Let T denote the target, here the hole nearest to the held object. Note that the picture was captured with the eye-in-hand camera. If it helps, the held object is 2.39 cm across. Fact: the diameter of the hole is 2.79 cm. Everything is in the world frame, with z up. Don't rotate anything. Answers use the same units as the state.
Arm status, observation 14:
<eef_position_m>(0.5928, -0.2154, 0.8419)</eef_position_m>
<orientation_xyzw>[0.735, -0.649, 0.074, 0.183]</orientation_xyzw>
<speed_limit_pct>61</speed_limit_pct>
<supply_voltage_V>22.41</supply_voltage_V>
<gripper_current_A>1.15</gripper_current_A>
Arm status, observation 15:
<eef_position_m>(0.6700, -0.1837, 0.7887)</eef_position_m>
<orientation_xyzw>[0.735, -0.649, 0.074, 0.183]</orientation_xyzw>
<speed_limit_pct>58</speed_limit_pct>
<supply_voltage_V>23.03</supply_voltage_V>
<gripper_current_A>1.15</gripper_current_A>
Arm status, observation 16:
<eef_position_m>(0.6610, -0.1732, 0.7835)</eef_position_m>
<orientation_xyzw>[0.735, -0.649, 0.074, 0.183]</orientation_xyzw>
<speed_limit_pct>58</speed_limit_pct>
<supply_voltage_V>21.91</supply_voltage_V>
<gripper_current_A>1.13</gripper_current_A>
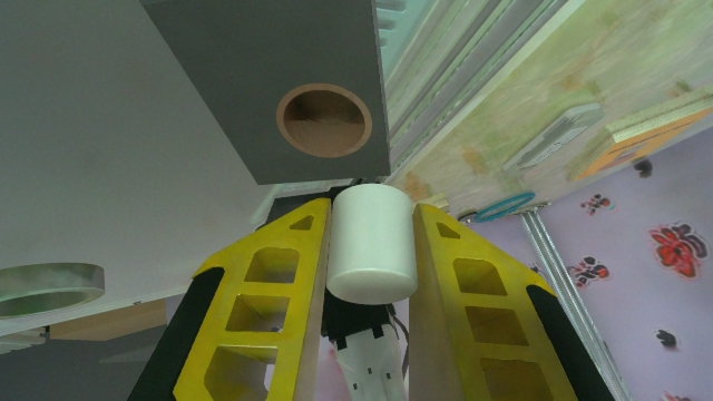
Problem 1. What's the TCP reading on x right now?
0.6610 m
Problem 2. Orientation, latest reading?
[0.735, -0.649, 0.074, 0.183]
